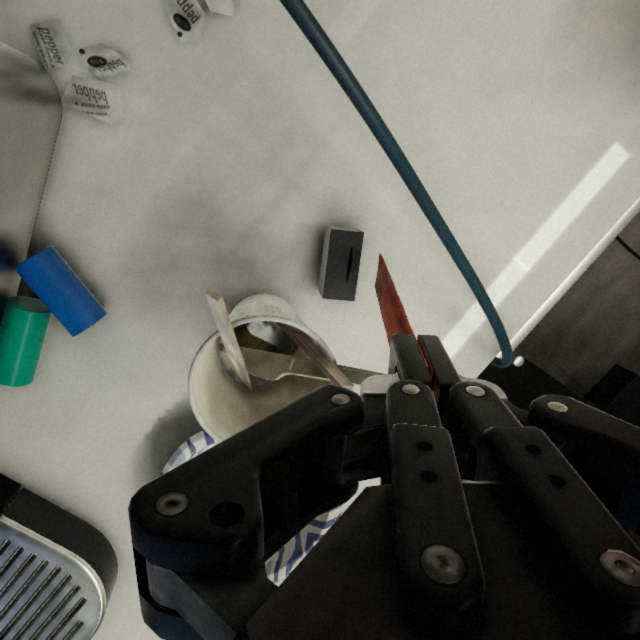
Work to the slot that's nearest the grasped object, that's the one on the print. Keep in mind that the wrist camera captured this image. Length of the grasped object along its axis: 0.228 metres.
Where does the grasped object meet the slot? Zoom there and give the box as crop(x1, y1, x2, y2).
crop(320, 200, 460, 340)
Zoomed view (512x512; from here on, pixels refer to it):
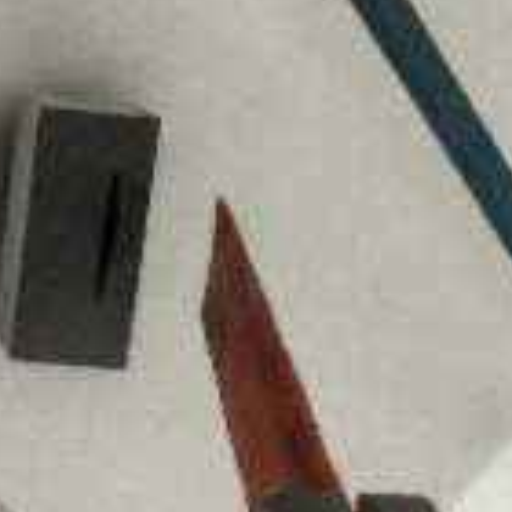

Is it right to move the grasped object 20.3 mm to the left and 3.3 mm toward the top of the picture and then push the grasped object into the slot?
Not yet. Tilt the grasped object's rear end 10 degrees to the right, pivoting on its leading end. Then make that move, and slide it straight in.

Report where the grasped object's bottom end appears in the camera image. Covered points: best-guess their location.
(210, 255)

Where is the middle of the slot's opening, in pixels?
(108, 238)

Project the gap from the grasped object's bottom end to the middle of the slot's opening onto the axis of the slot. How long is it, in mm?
Can't tell exactly from nearly end-on: about 0 to 14 mm. A side view would settle it.

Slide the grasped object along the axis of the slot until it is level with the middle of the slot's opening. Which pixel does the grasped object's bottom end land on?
(207, 252)

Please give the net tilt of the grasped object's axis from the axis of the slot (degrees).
10
